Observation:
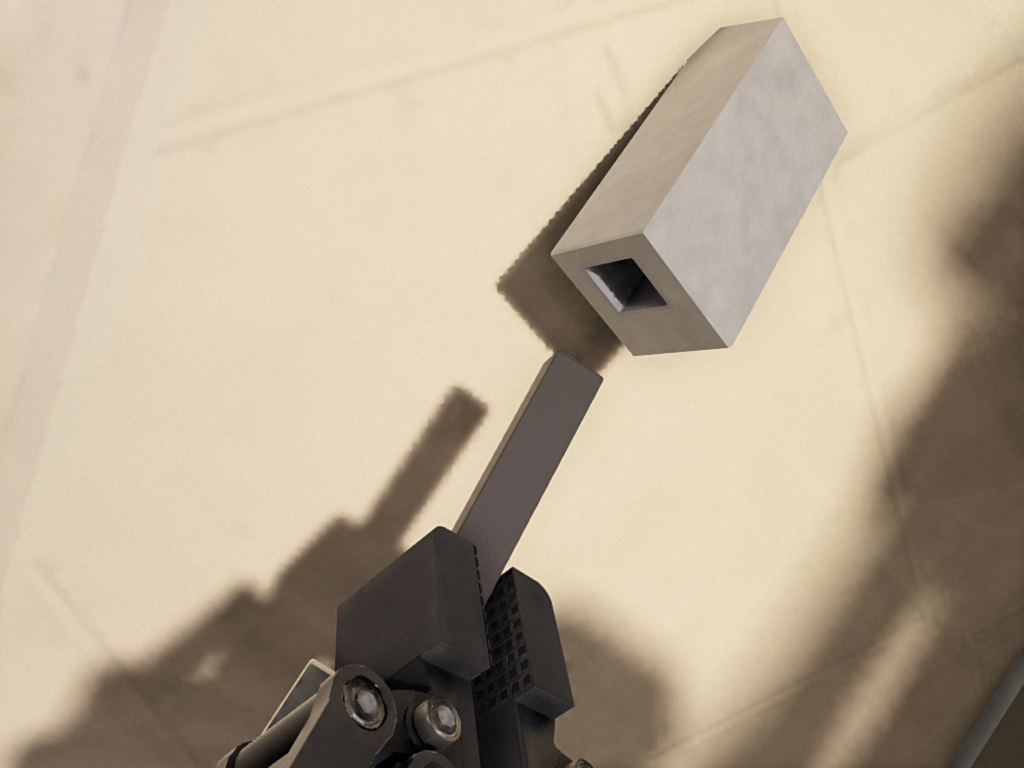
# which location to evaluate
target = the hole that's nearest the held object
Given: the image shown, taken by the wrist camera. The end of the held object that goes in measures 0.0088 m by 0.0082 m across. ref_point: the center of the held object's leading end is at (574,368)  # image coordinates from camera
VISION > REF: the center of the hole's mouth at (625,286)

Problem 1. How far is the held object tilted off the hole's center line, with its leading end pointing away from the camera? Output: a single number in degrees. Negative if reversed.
-11.3
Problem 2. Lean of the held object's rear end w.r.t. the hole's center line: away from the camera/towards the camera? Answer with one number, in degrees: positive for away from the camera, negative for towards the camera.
11.3
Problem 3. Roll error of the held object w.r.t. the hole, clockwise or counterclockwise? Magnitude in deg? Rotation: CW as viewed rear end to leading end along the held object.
Counterclockwise, 26.0 degrees
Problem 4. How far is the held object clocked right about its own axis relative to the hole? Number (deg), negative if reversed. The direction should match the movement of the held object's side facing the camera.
-26.0
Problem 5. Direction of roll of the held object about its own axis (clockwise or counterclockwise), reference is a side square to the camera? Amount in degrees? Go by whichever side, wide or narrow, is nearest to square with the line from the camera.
Clockwise, 7.3 degrees
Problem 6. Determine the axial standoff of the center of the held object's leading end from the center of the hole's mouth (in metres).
0.0168 m
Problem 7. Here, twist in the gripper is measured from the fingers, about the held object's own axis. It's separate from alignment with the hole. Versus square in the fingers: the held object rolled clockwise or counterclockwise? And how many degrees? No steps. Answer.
Counterclockwise, 27.9 degrees
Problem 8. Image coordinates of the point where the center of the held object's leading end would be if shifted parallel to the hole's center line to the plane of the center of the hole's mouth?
(627,286)
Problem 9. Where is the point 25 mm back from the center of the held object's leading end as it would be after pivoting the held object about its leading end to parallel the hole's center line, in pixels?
(483,511)
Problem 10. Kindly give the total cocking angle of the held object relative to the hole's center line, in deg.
11.8 degrees
